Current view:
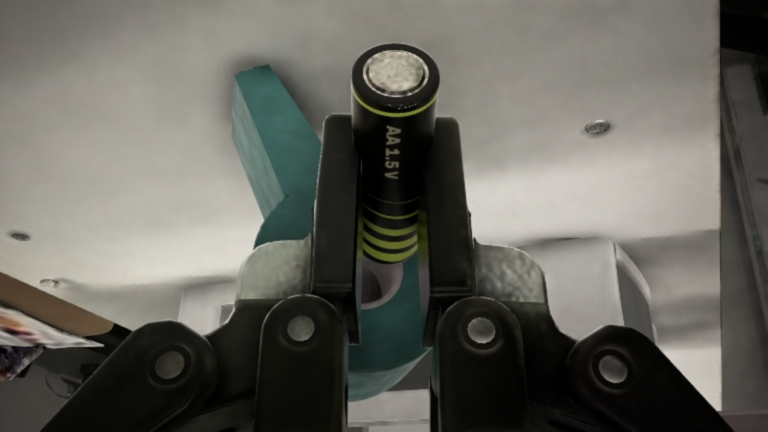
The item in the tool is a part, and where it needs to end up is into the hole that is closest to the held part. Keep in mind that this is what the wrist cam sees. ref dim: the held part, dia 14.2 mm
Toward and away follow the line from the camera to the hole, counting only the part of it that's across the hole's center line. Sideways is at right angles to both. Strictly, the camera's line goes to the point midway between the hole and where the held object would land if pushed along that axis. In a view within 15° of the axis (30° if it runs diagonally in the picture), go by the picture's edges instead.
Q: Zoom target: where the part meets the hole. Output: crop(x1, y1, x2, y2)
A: crop(230, 30, 580, 380)
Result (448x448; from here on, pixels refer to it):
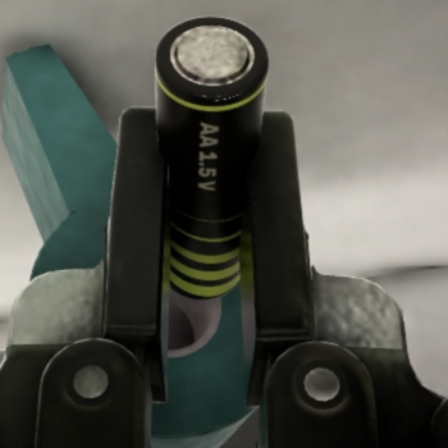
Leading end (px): [201, 269]
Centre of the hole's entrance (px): [165, 303]
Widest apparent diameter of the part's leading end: 80 px
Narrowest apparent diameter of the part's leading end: 68 px
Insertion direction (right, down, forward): [-0.20, 0.43, 0.88]
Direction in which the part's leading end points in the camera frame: [-0.02, 0.55, 0.83]
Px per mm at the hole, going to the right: 5.5
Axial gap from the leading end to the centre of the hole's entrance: 0.0168 m
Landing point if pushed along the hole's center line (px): [182, 306]

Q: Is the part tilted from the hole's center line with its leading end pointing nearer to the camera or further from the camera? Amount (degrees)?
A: 3° nearer

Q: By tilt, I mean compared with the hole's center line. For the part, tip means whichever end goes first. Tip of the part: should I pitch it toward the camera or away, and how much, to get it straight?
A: Away, 3°

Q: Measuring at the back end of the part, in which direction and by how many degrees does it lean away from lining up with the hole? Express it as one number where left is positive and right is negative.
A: +12°

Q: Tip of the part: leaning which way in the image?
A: Right

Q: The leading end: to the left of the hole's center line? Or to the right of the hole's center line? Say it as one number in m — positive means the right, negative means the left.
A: 0.0030
